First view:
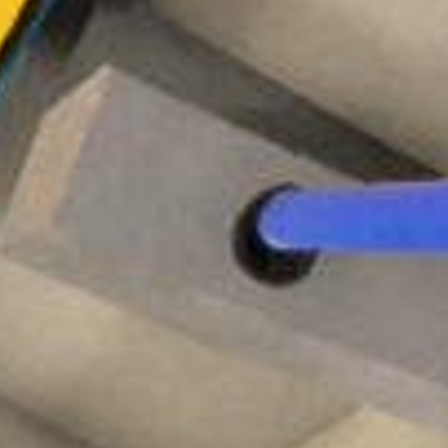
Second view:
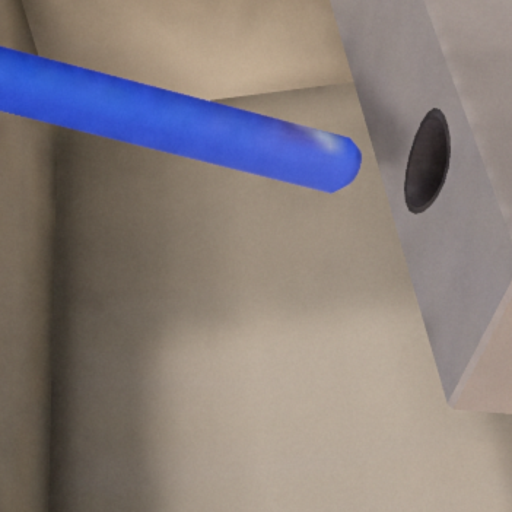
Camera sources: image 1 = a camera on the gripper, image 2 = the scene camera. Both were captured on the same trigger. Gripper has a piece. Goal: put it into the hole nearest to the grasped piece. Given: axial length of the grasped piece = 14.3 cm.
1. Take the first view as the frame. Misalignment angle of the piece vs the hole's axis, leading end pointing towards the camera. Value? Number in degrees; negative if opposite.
-1
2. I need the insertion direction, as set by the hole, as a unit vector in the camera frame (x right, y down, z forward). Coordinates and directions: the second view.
[0.95, 0.11, 0.28]
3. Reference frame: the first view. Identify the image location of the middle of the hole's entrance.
(278,233)
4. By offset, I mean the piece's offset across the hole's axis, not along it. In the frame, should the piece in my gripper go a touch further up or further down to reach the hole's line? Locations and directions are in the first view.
down
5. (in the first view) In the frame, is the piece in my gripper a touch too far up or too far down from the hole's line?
up
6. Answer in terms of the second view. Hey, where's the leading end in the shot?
(355,170)
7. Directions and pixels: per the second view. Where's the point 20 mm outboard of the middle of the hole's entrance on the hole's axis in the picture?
(268,145)
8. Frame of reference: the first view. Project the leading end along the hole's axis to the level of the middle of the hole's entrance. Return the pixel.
(248,229)
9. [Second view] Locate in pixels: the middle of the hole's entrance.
(426,165)
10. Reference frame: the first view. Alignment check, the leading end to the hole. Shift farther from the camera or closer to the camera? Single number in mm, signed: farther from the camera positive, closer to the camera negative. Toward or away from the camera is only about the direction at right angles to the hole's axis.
3.8
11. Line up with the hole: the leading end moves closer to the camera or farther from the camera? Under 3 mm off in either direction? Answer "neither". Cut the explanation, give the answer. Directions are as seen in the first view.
farther
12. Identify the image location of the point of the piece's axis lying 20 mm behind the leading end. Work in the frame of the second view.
(194,129)
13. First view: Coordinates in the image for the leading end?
(277,219)
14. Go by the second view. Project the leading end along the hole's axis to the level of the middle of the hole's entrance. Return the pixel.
(436,180)
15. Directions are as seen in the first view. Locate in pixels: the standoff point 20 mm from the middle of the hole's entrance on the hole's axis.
(338,213)
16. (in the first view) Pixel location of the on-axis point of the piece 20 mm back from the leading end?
(343,218)
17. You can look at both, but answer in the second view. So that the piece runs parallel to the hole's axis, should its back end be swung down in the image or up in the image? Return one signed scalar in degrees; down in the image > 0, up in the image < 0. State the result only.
7
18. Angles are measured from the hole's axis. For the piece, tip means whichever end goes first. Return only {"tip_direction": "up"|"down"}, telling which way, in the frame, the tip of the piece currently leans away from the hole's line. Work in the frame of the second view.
{"tip_direction": "down"}
